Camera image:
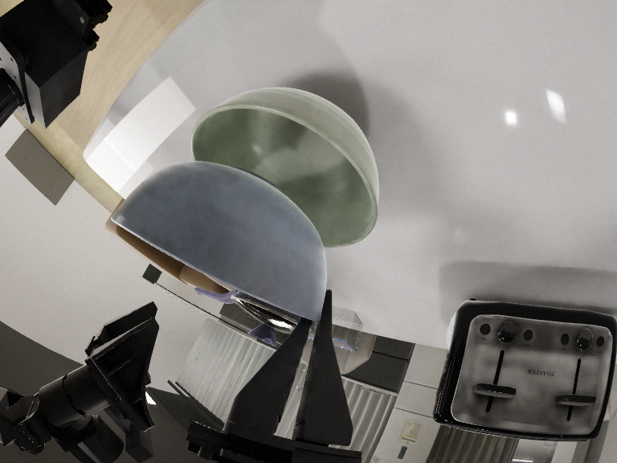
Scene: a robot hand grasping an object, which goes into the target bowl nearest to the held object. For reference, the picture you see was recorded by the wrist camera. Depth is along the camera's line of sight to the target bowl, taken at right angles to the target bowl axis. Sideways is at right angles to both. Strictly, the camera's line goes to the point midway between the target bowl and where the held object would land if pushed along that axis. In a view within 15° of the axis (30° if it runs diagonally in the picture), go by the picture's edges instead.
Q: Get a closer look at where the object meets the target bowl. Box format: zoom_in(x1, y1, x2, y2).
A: zoom_in(90, 30, 440, 380)
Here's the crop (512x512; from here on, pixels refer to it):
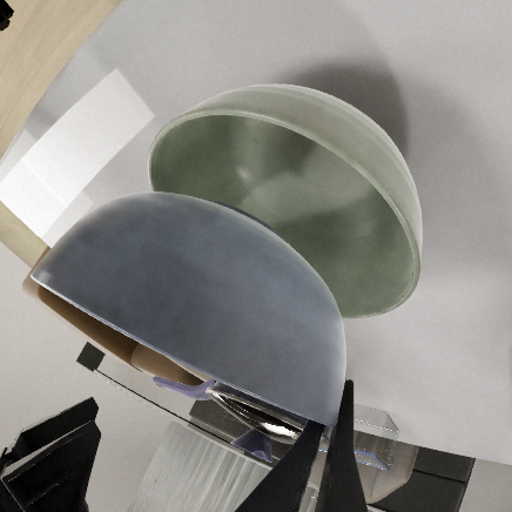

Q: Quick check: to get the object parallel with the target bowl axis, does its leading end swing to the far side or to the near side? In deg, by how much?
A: 8° to the far side

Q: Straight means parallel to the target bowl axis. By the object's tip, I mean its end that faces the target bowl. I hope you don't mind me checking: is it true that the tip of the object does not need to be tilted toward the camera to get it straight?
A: Yes
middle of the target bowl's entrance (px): (271, 237)
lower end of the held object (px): (241, 235)
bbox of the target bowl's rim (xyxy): [151, 115, 412, 316]
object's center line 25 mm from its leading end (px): (213, 286)
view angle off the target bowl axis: 60°
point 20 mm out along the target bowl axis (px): (250, 273)
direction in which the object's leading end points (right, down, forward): [0.39, -0.87, 0.30]
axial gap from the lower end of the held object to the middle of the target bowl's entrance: 6.2 mm
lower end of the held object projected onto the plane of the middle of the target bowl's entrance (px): (247, 224)
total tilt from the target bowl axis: 9°
